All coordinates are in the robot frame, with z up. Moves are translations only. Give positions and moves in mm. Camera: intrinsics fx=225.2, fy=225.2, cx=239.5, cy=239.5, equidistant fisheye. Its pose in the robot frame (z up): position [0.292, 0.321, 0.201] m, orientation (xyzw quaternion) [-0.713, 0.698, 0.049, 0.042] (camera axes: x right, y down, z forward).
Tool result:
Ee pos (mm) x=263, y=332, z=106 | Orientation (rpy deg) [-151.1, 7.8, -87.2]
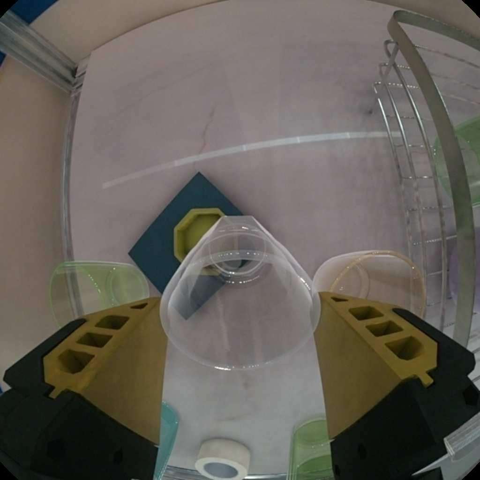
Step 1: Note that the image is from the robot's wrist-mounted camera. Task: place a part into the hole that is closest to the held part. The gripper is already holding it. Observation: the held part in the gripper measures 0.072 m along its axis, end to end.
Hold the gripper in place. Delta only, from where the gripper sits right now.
x=0, y=0, z=0
